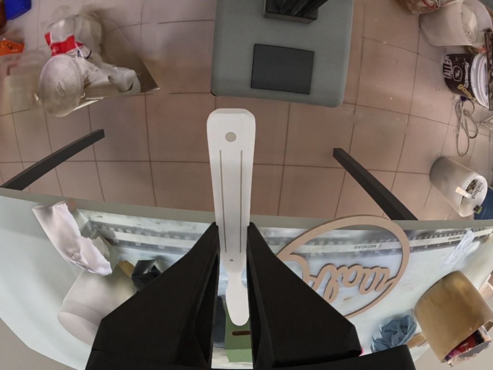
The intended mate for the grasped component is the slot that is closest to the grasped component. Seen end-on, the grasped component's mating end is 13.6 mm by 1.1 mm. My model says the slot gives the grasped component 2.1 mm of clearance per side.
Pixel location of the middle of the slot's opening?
(241, 333)
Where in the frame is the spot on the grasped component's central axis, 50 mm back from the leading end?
(239, 304)
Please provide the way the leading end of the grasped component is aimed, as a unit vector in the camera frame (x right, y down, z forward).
[-0.02, 0.78, 0.62]
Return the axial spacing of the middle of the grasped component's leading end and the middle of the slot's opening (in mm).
16 mm
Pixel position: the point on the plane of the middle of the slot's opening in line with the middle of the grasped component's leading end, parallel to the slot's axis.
(241, 333)
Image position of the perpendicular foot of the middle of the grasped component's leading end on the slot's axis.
(239, 325)
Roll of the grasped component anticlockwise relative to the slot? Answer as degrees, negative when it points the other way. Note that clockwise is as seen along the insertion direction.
-1.7
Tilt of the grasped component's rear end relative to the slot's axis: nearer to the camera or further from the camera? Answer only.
nearer
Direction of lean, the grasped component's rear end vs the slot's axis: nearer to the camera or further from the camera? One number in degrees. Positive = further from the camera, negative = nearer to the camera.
-13.6
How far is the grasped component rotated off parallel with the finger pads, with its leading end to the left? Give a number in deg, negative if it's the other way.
-0.3
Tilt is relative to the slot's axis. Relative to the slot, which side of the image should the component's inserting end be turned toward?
Right
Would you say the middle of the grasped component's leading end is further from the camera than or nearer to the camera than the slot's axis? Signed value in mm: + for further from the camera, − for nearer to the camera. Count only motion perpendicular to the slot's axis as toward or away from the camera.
0
